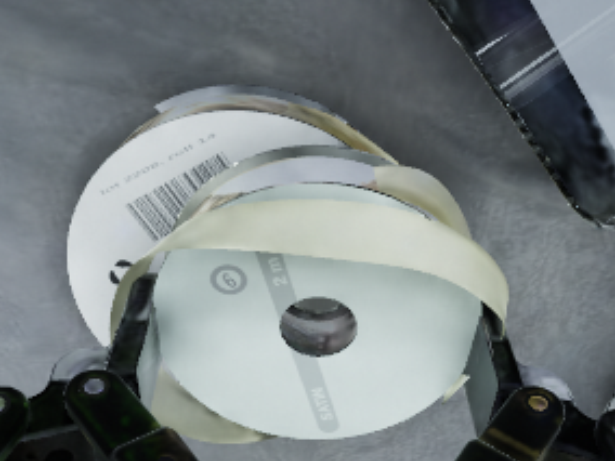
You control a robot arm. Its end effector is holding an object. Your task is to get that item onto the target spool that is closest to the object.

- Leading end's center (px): [318, 282]
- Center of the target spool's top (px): [245, 278]
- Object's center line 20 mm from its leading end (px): [318, 328]
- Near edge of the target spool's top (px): [235, 109]
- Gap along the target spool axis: 10.8 mm
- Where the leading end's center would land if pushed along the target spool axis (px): [316, 262]
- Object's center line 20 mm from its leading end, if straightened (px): [322, 323]

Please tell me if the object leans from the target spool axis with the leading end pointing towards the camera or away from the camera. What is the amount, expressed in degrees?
4° towards

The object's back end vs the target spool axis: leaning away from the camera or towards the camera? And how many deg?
4° away

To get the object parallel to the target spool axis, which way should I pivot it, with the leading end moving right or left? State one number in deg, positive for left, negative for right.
3

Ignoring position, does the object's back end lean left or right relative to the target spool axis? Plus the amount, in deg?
3° left

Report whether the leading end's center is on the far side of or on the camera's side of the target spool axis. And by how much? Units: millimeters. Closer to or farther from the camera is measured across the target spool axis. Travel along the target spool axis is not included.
4.7 mm to the camera's side
